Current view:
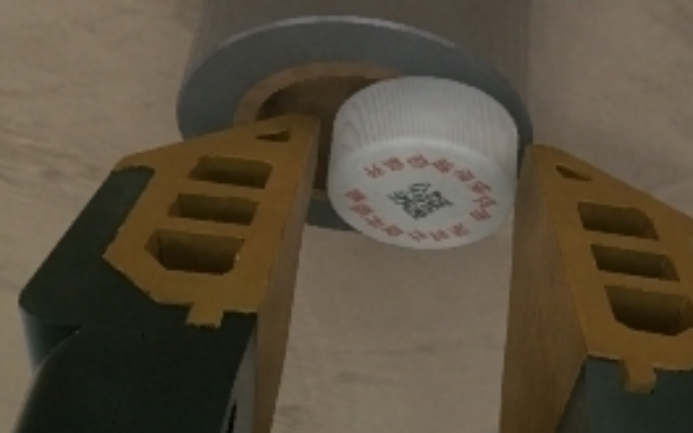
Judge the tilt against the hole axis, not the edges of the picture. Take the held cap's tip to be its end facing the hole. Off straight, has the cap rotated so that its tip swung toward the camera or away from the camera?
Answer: Away from the camera

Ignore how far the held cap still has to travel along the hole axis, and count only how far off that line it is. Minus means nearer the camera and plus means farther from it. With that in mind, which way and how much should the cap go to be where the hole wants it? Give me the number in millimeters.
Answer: +4 mm

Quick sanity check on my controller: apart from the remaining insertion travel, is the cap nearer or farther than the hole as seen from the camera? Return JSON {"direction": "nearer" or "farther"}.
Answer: {"direction": "nearer"}

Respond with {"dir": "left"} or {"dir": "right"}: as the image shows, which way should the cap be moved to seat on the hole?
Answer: {"dir": "left"}

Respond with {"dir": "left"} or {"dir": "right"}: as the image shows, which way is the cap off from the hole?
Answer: {"dir": "right"}
